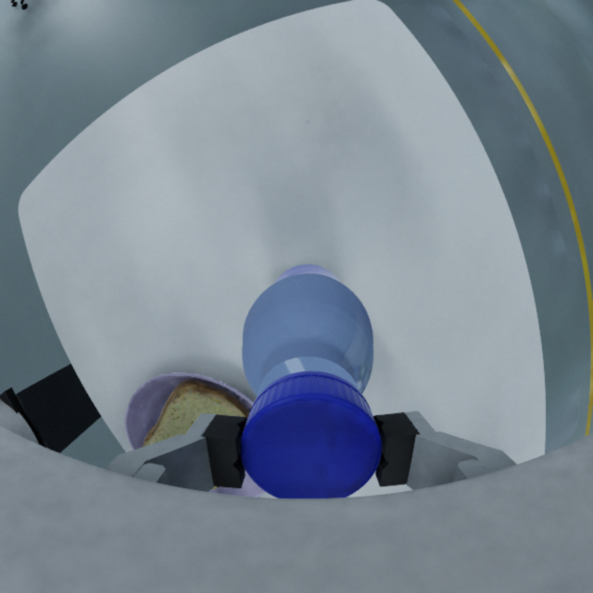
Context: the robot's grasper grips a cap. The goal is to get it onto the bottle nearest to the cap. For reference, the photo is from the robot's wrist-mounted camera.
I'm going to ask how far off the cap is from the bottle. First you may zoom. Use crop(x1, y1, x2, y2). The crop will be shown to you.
crop(240, 310, 420, 490)
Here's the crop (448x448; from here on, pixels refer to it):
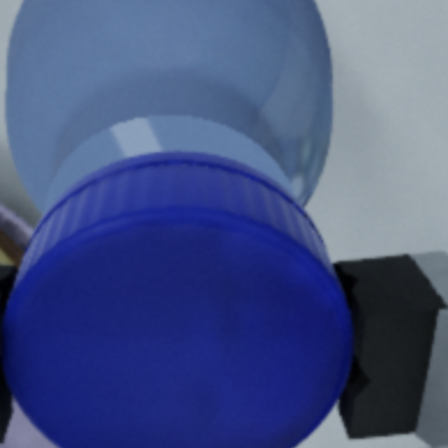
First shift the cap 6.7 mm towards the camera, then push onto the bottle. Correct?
No. Tilt the cap's rear end 5.2° away from the camera, pivoting on its leading end. Then make that move, and guide it straight on.
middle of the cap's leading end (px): [175, 291]
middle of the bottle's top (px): [173, 232]
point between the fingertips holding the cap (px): [175, 309]
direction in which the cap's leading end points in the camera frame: [0.04, -0.06, 1.00]
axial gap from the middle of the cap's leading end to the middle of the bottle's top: 4.5 mm
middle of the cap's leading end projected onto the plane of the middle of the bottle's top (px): [175, 273]
